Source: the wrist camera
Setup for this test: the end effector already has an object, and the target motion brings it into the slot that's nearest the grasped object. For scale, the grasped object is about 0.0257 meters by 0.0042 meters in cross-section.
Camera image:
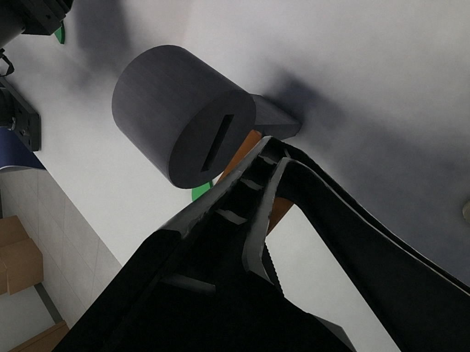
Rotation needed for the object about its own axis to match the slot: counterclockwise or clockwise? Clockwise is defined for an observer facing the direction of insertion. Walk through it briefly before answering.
Across its leading end, its midline runs from x=216, y=187 to x=254, y=129
Matched to the slot, that would run from x=220, y=186 to x=250, y=129
So it's rolled about 11° clockwise
Answer: Counterclockwise
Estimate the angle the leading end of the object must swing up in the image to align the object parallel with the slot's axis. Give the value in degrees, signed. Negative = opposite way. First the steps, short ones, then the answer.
Leading end at x=234, y=159
20 mm back along its center line: x=274, y=198
If it were straight, that would be at x=277, y=196
The difference has a component of 3.4 px down in the image
At about 3.1 px/mm, that's 3.4 / 3.1 = 1.1 mm
Its back end leans asin(1.1 / 20) = 3° that way, so its leading end points up in the image
Answer: -3
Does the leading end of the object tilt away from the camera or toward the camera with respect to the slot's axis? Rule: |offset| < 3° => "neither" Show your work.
Leading end at x=234, y=159
20 mm back along its center line: x=274, y=198
If it were straight, that would be at x=277, y=196
The difference has a component of 0.9 px toward the camera
At about 0.67 px/mm, that's 0.9 / 0.67 = 1.3 mm
Its back end leans asin(1.3 / 20) = 4° that way, so its leading end points away from the camera
Answer: Away
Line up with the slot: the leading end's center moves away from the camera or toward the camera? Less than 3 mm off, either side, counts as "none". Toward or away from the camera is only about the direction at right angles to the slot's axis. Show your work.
Leading end at x=234, y=159, slot at x=216, y=144
Gap along the axis ≈ 13.2 mm
Pushed straight in, it lands at x=209, y=138
Its miss has a component of 8.9 px toward the camera
Scale that way ≈ 1.33 px/mm
Offset = 8.9 / 1.33 = 6.7 mm
Answer: Away
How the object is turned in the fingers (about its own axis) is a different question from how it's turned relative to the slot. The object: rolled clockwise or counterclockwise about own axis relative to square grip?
Clockwise
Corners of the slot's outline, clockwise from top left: x=225, y=114, x=234, y=114, x=209, y=169, x=199, y=172
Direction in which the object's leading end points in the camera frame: [-0.64, -0.64, 0.43]
